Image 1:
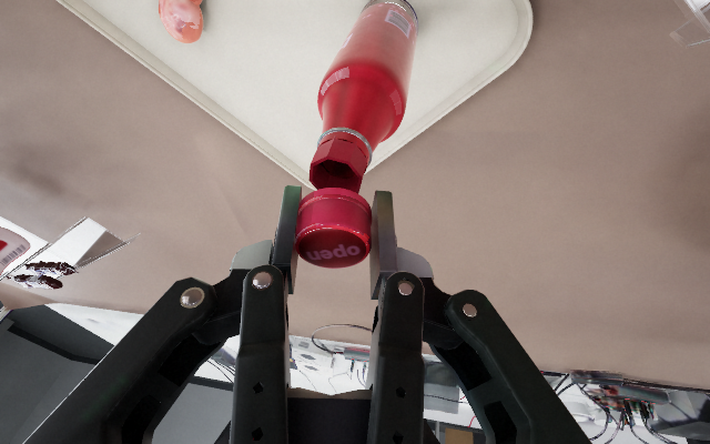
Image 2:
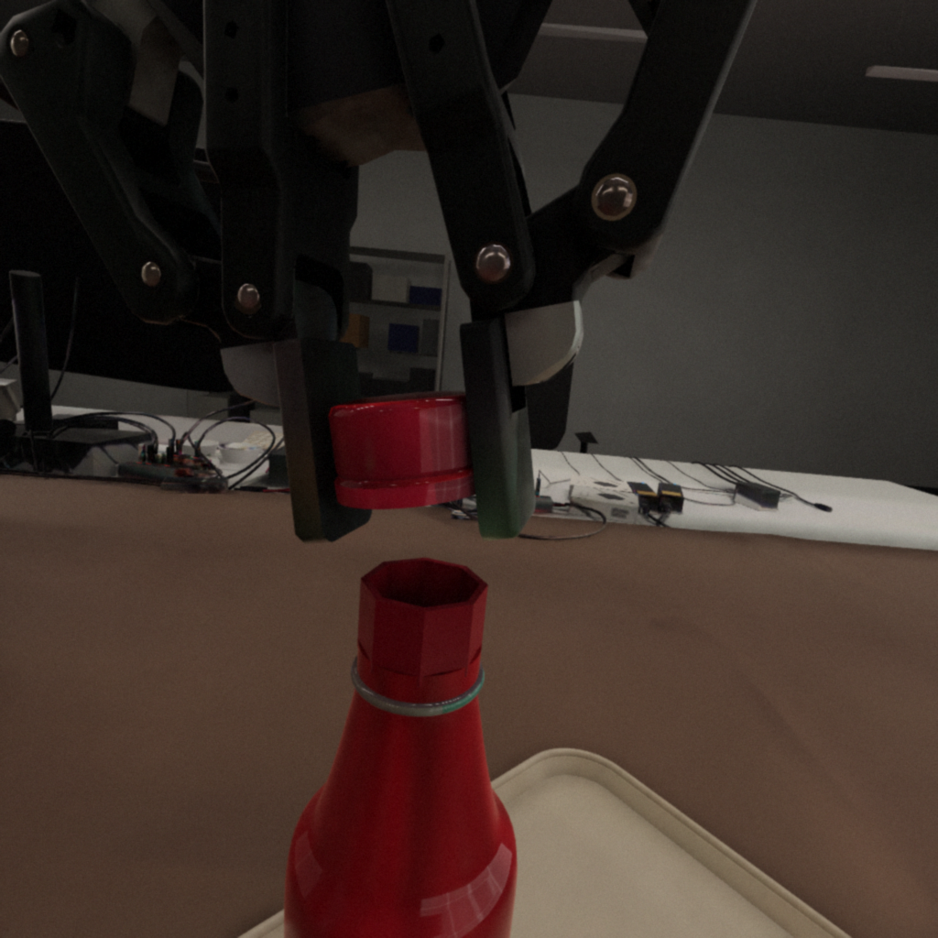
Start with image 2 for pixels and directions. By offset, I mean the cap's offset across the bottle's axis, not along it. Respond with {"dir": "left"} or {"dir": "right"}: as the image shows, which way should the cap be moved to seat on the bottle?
{"dir": "right"}
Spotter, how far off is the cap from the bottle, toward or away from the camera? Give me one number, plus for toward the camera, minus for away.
-3.6 mm
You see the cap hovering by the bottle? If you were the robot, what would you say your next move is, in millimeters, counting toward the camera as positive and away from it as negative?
+3.6 mm
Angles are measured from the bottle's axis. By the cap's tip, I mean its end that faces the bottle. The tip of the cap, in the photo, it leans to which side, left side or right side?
right
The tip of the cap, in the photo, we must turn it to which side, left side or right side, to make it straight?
left
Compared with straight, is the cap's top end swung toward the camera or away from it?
The top end is swung away from the camera.
